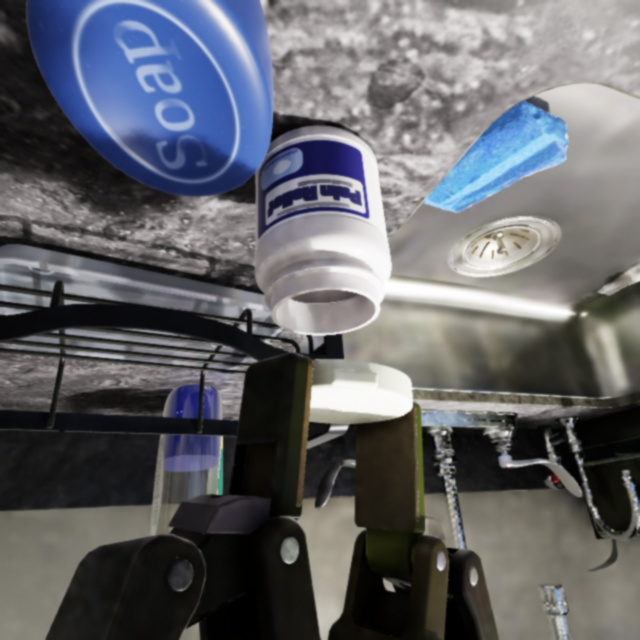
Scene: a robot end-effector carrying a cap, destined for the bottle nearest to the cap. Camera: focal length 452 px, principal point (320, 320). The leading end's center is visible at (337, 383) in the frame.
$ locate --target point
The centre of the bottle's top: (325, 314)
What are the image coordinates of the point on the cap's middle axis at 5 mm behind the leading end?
(336, 399)

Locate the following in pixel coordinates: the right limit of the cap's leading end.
(410, 384)

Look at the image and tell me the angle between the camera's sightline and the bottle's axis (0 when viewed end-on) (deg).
65°

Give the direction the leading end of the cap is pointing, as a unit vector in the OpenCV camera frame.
[0.03, -0.91, 0.41]

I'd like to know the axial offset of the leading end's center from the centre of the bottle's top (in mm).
27 mm

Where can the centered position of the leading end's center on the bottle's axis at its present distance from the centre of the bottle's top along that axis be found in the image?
(331, 392)

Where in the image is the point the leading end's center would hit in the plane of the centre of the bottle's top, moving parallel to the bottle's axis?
(330, 300)

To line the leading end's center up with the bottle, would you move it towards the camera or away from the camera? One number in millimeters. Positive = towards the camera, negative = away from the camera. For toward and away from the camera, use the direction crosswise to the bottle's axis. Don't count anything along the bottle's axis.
-10

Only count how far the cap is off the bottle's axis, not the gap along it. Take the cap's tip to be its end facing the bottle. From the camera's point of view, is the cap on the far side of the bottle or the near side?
The near side

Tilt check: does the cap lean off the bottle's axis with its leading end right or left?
Right

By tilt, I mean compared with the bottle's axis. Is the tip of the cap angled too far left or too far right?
Too far right
